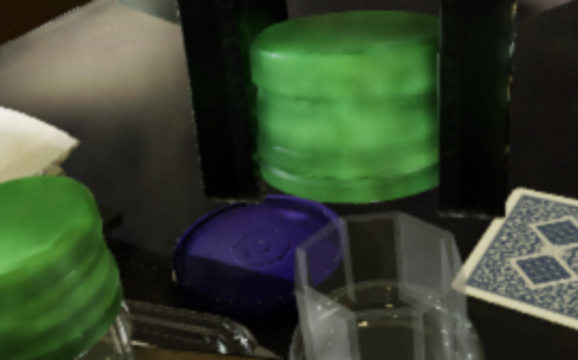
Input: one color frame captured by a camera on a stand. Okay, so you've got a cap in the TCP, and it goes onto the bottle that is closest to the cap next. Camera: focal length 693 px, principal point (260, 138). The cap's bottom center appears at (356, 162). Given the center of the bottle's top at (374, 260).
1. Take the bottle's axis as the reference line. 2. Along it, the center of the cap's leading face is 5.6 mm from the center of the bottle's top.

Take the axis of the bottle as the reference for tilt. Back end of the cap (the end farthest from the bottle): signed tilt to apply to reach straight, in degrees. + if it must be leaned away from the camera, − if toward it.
-9°

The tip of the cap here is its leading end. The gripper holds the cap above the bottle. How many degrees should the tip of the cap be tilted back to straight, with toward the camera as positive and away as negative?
-9°

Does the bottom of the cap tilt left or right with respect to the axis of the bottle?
Left

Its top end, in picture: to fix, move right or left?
left

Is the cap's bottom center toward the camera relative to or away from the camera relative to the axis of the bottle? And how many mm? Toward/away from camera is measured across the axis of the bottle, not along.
Away, 13 mm

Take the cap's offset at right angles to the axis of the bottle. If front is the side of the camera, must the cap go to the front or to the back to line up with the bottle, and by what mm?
To the front, 13 mm.

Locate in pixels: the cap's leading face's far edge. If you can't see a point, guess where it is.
(353, 130)

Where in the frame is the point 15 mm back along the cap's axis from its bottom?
(351, 48)

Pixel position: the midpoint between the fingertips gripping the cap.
(362, 180)

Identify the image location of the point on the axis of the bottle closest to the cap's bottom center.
(371, 221)

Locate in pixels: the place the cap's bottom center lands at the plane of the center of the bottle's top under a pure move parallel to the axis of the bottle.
(359, 198)
